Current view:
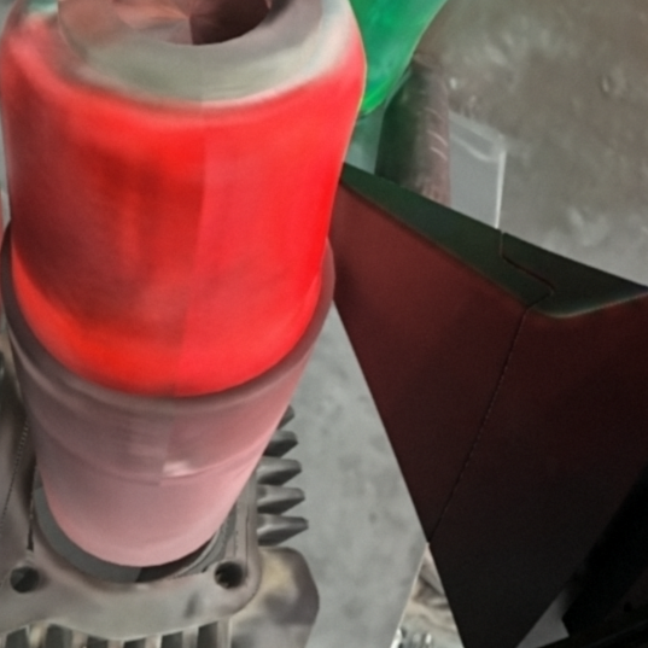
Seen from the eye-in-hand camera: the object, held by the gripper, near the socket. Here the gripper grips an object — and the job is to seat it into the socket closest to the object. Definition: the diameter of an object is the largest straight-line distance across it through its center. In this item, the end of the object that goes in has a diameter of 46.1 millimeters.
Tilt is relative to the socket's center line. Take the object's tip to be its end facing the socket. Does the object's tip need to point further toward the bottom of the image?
No
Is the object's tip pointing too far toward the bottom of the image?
Yes
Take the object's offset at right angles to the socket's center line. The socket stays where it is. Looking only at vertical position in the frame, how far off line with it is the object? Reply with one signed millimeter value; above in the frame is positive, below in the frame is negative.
+2.1 mm
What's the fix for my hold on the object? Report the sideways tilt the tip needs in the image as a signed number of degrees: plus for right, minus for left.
-13°
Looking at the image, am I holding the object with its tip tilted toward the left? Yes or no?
No
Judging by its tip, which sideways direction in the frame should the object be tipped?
Left
